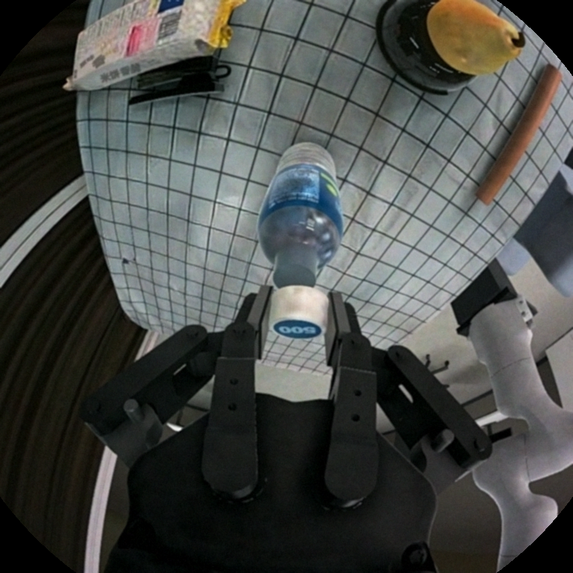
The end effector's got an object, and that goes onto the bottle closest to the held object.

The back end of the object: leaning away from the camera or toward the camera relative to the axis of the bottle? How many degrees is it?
Away, 10°
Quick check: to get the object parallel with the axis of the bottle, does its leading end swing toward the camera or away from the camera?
Away
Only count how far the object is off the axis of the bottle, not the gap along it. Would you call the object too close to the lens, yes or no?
No
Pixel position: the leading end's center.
[299, 301]
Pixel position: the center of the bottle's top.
[294, 280]
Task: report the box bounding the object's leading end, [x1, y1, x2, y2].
[271, 285, 328, 314]
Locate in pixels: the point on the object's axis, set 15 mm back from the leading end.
[297, 326]
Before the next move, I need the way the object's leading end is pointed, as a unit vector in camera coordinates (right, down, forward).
[0.10, -0.84, 0.54]
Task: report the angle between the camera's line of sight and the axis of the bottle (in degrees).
46°
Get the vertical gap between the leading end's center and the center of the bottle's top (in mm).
13 mm
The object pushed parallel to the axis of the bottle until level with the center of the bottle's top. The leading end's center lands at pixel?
[301, 283]
